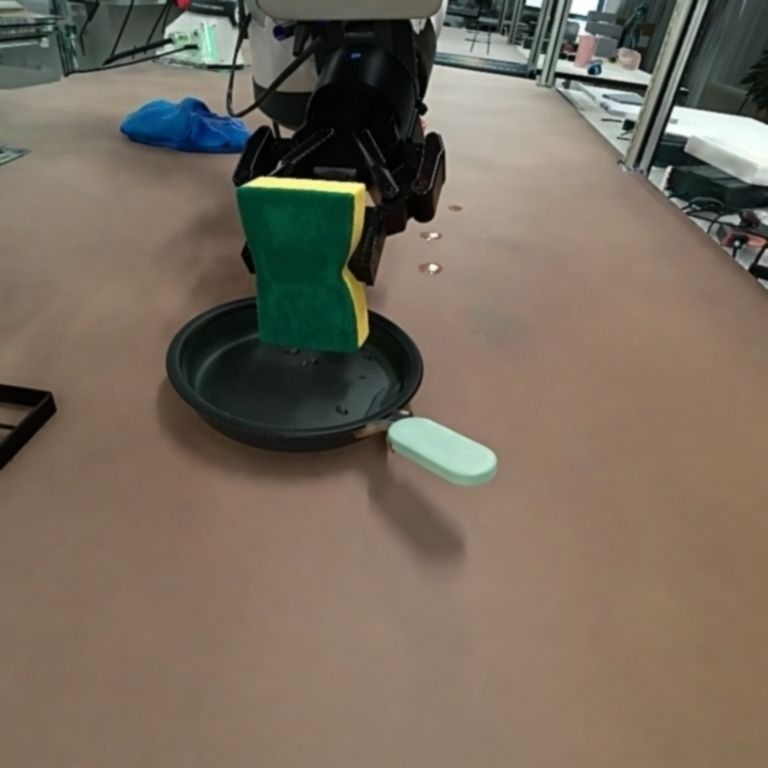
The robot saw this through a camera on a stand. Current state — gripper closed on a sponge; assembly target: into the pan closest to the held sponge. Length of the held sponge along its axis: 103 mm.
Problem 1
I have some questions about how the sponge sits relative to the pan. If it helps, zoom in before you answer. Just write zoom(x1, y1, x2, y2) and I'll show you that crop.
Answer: zoom(30, 100, 480, 550)
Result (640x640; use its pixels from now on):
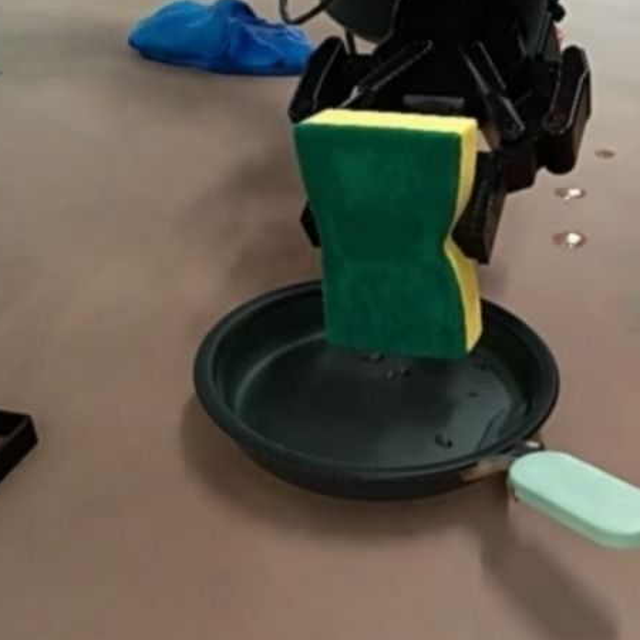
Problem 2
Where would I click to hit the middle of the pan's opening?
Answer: (384, 358)
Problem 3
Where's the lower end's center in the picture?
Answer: (396, 341)
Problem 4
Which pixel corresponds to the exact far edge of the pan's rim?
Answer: (388, 280)
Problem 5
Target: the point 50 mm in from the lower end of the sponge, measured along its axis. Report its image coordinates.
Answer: (388, 242)
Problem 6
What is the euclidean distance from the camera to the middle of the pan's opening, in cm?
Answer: 37.3 cm
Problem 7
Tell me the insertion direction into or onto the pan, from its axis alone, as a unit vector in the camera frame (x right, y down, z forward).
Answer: [-0.11, 0.80, 0.58]
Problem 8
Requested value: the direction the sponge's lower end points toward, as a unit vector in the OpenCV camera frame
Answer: [0.00, 0.83, 0.56]
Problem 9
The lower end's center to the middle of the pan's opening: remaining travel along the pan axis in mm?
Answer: 3.4 mm
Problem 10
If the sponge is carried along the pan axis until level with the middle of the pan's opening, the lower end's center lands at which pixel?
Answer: (396, 347)
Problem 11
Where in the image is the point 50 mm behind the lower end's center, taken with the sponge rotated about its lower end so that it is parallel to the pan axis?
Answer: (400, 244)
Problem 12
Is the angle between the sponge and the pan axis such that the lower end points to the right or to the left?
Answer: Right
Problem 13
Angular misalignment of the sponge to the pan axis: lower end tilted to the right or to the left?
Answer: Right
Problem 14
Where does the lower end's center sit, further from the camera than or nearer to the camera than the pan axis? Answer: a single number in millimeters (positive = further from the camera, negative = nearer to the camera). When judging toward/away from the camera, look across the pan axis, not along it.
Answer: 9.5
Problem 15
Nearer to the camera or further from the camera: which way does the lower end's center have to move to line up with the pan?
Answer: Nearer
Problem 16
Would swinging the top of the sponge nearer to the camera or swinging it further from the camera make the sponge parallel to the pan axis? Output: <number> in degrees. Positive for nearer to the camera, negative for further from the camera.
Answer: 3
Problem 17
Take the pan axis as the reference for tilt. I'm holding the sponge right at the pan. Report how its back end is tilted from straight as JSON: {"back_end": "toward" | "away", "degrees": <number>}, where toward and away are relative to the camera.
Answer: {"back_end": "away", "degrees": 3}
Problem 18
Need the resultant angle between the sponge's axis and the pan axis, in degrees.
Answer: 7 degrees
